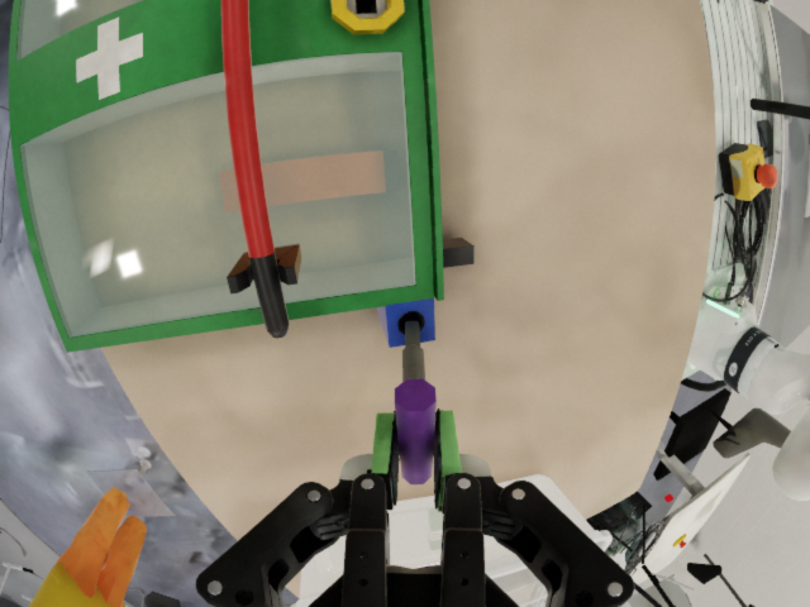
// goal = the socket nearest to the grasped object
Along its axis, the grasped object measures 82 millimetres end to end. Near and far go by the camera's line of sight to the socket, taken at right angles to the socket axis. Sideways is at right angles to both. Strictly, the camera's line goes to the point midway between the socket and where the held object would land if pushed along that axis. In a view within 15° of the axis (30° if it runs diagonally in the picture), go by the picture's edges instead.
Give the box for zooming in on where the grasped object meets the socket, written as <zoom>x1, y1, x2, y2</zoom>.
<zoom>330, 270, 460, 400</zoom>
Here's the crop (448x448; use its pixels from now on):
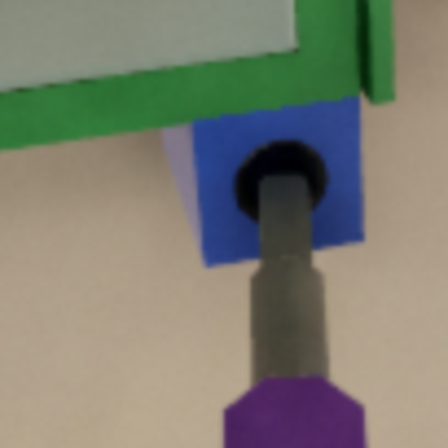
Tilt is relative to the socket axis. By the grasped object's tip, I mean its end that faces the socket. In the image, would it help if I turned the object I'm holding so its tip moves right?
No
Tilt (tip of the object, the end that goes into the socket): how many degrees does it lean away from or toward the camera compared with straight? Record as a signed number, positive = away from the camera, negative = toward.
-10°
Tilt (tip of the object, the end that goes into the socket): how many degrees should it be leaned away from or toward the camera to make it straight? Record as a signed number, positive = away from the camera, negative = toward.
10°
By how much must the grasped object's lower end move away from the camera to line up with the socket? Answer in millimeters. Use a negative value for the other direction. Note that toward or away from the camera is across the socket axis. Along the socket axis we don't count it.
0.2
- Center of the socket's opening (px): (281, 183)
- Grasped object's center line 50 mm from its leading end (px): (292, 435)
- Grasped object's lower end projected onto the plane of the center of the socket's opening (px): (281, 182)
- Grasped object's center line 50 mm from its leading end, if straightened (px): (370, 358)
